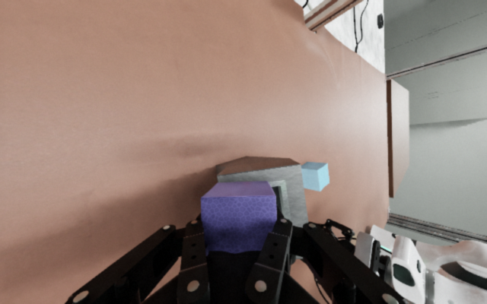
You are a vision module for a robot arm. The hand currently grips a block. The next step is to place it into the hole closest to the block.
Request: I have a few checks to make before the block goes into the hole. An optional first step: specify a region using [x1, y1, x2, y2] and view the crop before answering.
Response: [160, 90, 320, 250]
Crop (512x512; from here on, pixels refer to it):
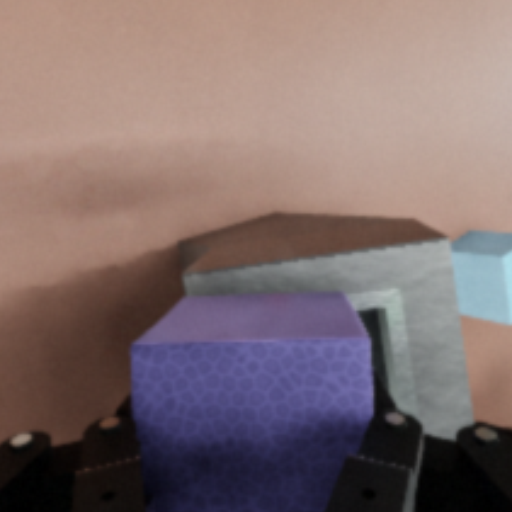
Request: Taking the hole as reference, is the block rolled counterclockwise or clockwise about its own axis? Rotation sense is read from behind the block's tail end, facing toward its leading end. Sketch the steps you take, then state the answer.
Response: Across its leading end, its midline runs from [185, 378] to [348, 373]
Matched to the hole, that would run from [186, 386] to [347, 364]
So it's rolled about 6° clockwise
=> Clockwise
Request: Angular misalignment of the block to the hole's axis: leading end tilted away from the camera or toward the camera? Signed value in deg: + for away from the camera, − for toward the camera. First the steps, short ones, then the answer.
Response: Leading end at [266, 376]
50 mm back along its center line: [256, 443]
If it were straight, that would be at [247, 460]
The difference has a component of 16.7 px toward the camera
At about 3.6 px/mm, that's 16.7 / 3.6 = 4.6 mm
Its tail end leans asin(4.6 / 50) = 5° that way, so its leading end points away from the camera
=> +5
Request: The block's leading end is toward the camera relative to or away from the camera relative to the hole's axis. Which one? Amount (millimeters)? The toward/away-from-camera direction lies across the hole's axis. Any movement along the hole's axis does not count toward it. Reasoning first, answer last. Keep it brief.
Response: Leading end at [266, 376], hole at [314, 398]
Gap along the axis ≈ 4.4 mm
Pushed straight in, it lands at [267, 370]
Its miss has a component of 21.1 px toward the camera
Scale that way ≈ 2.55 px/mm
Offset = 21.1 / 2.55 = 8.3 mm
=> Toward, 8.3 mm
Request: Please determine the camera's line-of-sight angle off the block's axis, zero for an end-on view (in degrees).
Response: 20°
